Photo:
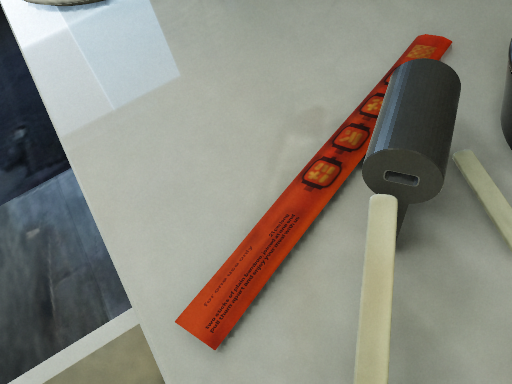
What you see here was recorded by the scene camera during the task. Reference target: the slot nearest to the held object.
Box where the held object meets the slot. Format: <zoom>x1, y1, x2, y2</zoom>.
<zoom>290, 130, 440, 280</zoom>
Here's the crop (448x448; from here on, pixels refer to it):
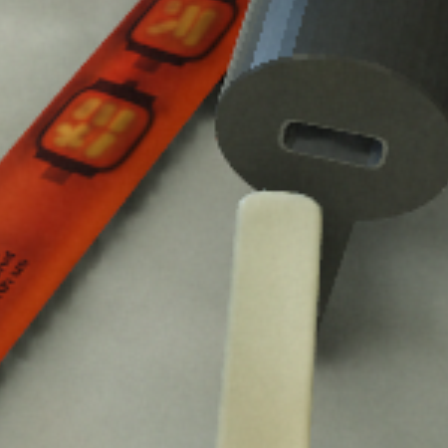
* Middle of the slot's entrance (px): (332, 144)
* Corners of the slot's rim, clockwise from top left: (286, 119), (385, 139), (377, 168), (281, 148)
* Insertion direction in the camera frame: [0.35, -0.75, 0.56]
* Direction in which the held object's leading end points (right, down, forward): [0.18, -0.89, 0.42]
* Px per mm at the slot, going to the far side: 5.8
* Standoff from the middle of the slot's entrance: 8.0 mm
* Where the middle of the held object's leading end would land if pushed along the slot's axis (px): (294, 144)
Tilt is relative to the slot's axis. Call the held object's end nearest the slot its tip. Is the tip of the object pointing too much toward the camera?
Yes
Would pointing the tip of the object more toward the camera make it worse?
Yes
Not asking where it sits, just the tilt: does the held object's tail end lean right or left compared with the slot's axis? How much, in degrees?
Right, 9.3°
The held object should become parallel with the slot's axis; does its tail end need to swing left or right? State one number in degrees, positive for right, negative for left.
-9.3
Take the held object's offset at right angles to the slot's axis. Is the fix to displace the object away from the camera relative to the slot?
No
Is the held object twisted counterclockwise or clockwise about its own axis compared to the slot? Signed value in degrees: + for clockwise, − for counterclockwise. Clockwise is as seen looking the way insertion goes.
-0.7
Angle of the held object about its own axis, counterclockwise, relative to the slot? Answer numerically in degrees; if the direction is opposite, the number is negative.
0.7
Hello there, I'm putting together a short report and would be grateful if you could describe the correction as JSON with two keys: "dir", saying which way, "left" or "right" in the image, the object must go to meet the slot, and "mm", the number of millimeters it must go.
{"dir": "right", "mm": 4.1}
